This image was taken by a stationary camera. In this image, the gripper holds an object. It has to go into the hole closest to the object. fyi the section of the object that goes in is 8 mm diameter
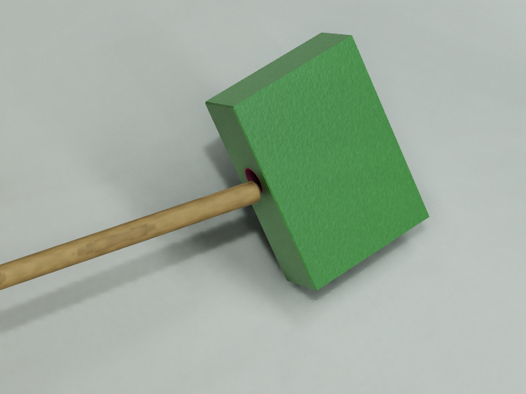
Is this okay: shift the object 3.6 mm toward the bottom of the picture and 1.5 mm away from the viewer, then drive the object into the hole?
No. That move goes the wrong way. Tilt the object's rear end 12 degrees toward the bottom of the picture and 5 degrees away from the viewer, pivoting on its leading end. Shift the object 3.6 mm toward the top of the picture and 1.5 mm away from the viewer. Then slide it straight in.
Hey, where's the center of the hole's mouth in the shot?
x=253, y=180
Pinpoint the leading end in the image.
x=257, y=190
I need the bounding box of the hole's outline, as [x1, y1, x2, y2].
[245, 168, 262, 192]
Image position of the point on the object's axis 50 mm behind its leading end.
x=130, y=233
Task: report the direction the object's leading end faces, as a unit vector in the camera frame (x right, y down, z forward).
[0.86, -0.29, 0.43]
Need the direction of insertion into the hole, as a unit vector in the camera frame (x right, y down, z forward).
[0.79, -0.50, 0.35]
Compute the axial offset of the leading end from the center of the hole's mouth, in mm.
1.5 mm
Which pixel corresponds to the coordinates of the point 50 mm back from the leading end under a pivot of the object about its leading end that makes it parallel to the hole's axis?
x=140, y=263
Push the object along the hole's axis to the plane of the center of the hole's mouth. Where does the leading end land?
x=260, y=188
